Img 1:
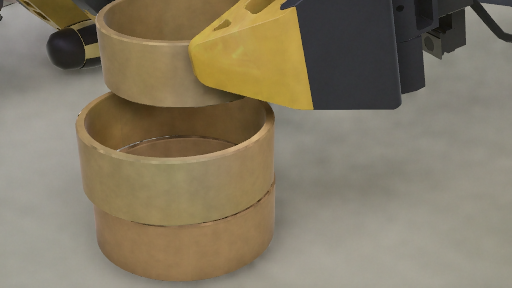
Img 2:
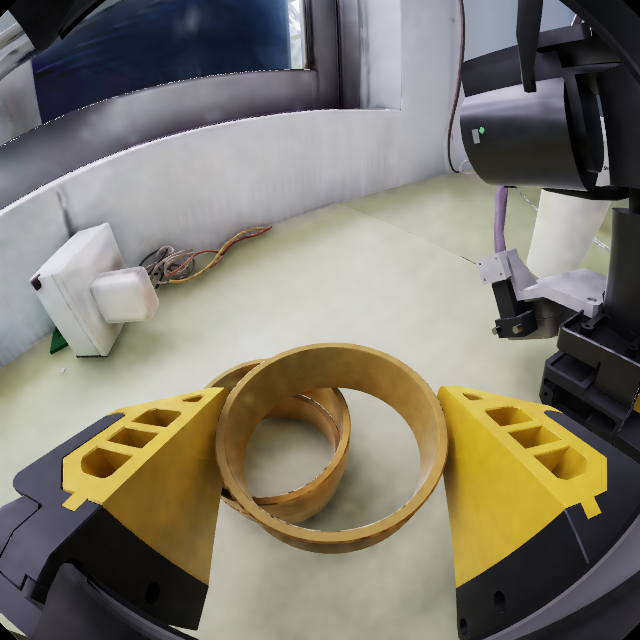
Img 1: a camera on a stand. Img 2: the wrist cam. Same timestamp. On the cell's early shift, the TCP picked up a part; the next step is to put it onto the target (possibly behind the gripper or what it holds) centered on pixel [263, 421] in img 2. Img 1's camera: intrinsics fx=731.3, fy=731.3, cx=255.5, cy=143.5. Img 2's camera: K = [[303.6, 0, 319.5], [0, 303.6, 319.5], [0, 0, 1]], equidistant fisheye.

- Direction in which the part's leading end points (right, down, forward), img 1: [0.03, 0.88, 0.48]
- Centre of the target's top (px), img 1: (176, 114)
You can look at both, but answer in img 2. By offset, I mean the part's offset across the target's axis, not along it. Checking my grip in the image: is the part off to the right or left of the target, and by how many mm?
Right, 21 mm
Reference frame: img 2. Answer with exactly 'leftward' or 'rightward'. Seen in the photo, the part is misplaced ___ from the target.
rightward
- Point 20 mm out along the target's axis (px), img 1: (173, 60)
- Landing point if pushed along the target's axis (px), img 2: (332, 461)
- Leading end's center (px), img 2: (332, 457)
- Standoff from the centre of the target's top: 5 mm
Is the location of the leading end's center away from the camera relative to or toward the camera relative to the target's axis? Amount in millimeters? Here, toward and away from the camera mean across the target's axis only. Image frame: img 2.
23 mm toward
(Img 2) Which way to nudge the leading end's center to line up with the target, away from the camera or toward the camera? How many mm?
23 mm away
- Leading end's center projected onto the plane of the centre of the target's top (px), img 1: (194, 80)
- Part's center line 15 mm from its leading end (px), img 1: (191, 32)
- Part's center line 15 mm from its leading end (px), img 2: (331, 437)
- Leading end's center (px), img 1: (194, 69)
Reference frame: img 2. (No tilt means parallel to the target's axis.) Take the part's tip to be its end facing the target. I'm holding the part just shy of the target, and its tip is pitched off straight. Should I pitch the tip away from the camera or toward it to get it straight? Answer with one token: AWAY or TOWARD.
AWAY
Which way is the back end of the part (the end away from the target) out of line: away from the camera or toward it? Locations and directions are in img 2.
Away from the camera
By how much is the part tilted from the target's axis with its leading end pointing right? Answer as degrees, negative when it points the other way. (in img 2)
-1
